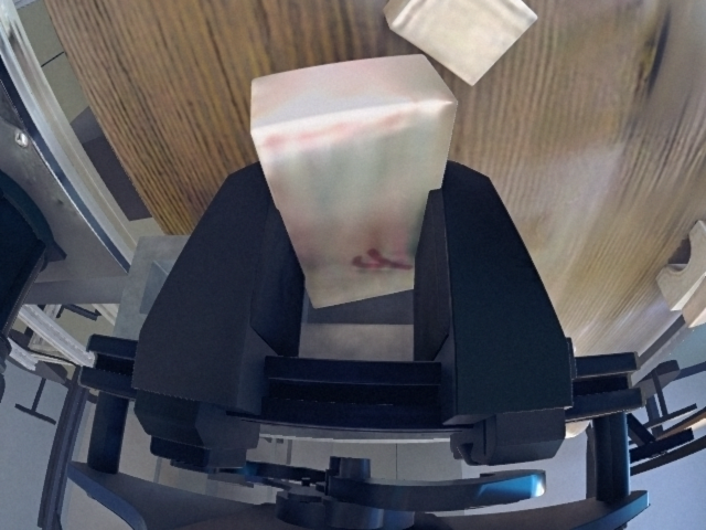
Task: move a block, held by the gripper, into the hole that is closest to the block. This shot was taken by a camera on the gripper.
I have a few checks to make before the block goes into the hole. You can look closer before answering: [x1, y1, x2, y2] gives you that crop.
[170, 0, 500, 330]
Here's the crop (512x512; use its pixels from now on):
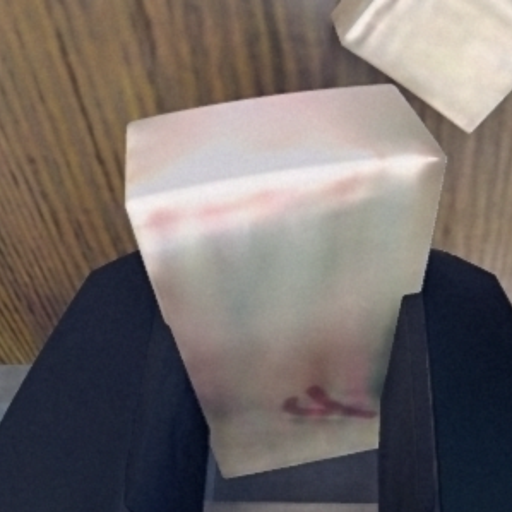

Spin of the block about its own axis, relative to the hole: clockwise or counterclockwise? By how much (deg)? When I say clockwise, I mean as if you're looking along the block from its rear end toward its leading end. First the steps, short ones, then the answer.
Across its leading end, its midline runs from [216, 442] to [374, 411]
Matched to the hole, that would run from [216, 426] to [377, 426]
So it's rolled about 13° counterclockwise
So: 13° counterclockwise

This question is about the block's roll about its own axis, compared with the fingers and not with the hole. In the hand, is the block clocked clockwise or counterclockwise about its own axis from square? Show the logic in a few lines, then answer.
Across its leading end, its midline runs from [216, 442] to [374, 411]
Square in the fingers, that would run from [216, 424] to [377, 428]
So it's rolled about 14° counterclockwise
So: Counterclockwise

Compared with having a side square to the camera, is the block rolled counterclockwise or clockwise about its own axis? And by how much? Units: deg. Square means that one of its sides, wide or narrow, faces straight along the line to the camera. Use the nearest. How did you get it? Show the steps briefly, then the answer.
Across its leading end, its midline runs from [216, 442] to [374, 411]
Square to the camera, that would run from [216, 431] to [376, 421]
So it's rolled about 9° counterclockwise
So: 9° counterclockwise

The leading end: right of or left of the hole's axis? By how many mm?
0.4 mm right

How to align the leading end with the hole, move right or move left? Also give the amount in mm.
0.4 mm left

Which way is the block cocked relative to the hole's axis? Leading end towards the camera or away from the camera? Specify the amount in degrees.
2° towards

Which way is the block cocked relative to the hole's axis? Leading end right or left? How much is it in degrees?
1° right

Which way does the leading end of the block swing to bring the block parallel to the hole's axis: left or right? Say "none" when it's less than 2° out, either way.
none

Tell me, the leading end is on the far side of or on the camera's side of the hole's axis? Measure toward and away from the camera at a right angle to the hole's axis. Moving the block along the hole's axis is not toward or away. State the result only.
Far side

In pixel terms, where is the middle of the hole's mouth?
[294, 452]

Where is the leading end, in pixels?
[296, 426]

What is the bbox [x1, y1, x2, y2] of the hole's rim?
[199, 404, 388, 503]

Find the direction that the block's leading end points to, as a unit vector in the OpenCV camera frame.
[0.05, 0.49, 0.87]

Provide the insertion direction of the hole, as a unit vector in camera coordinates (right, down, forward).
[0.03, 0.46, 0.89]

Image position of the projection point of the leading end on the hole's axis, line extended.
[294, 447]

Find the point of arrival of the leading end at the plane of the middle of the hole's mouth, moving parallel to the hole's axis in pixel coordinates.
[296, 432]
